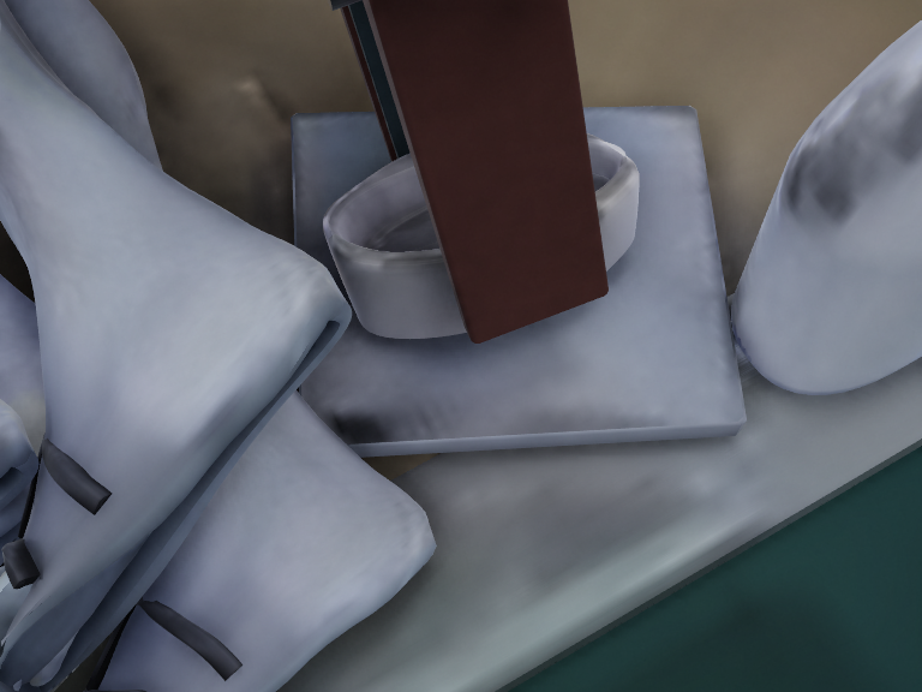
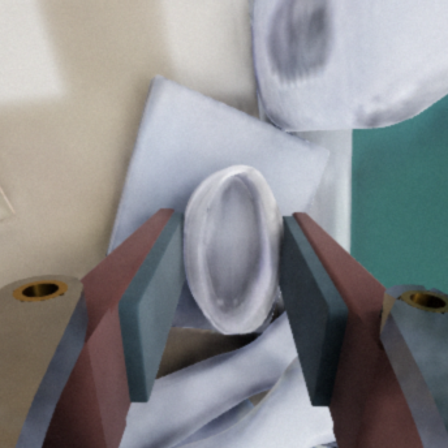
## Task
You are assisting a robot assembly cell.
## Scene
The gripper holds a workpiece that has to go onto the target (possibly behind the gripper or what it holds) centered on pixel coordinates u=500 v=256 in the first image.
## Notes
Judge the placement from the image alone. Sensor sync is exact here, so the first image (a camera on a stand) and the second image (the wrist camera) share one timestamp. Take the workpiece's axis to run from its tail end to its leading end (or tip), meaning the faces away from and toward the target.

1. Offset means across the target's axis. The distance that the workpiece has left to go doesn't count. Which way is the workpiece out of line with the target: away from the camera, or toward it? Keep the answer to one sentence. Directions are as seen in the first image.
It is out of line toward the camera.
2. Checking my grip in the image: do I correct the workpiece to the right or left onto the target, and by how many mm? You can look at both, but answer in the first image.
Right, 1.7 mm
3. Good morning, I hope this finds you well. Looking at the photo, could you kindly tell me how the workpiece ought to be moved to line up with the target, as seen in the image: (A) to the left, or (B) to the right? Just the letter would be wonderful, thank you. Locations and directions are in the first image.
B
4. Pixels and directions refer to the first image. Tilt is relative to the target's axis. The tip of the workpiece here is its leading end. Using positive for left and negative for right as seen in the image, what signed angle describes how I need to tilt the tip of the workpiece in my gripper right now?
4.9°
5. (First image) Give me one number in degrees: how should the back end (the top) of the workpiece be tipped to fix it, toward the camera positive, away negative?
+10.8°
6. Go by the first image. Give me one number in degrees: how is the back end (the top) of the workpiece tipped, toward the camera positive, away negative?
-10.8°
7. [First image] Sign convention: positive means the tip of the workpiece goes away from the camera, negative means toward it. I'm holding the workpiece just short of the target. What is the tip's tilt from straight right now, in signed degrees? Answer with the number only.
-10.8
